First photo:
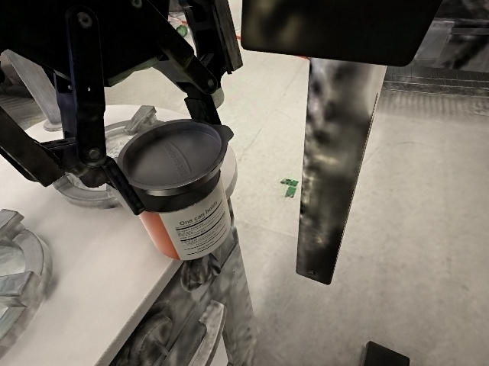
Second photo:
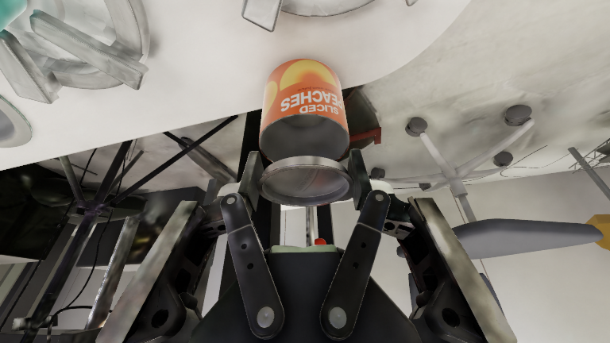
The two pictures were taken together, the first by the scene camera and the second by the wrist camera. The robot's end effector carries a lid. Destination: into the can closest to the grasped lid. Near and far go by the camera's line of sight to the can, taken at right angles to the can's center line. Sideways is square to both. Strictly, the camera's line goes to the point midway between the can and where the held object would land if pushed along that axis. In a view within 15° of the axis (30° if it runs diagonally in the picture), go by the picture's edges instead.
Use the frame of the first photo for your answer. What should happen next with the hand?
Shift the lid 4.8 mm left and 9.8 mm to the far side. Then guide it straight in.
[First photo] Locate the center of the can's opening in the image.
(174, 177)
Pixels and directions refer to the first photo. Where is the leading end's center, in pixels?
(176, 159)
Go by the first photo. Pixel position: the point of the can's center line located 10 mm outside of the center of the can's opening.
(170, 166)
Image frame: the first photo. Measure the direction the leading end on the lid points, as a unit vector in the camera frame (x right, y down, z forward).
[0.10, 0.70, 0.71]
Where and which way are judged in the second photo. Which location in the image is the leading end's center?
(305, 179)
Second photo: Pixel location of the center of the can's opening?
(304, 146)
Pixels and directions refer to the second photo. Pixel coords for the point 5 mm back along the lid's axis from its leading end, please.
(305, 186)
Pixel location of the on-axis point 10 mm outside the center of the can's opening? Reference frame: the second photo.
(304, 157)
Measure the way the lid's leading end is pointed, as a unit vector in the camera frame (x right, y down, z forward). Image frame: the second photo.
[-0.02, -0.87, 0.50]
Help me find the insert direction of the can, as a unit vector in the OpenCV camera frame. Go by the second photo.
[-0.02, -0.86, 0.51]
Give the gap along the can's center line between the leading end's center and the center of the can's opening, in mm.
21.3
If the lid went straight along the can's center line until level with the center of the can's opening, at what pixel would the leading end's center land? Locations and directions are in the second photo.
(304, 155)
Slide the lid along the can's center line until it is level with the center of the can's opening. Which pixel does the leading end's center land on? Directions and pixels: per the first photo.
(184, 184)
